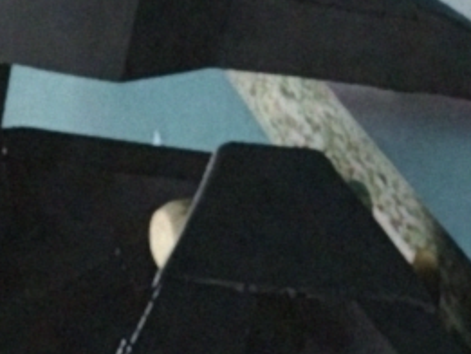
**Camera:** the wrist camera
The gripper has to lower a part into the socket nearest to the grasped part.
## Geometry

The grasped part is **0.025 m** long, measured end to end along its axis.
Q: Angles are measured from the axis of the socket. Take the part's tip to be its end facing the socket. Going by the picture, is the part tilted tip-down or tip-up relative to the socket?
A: tip-up

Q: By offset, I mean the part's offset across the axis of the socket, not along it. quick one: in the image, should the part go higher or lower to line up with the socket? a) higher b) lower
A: b

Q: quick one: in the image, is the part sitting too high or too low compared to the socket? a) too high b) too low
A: a

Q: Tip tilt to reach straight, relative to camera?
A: 6° toward the camera.

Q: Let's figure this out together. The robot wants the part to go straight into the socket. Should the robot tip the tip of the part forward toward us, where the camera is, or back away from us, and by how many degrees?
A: Forward toward us, 6 degrees.
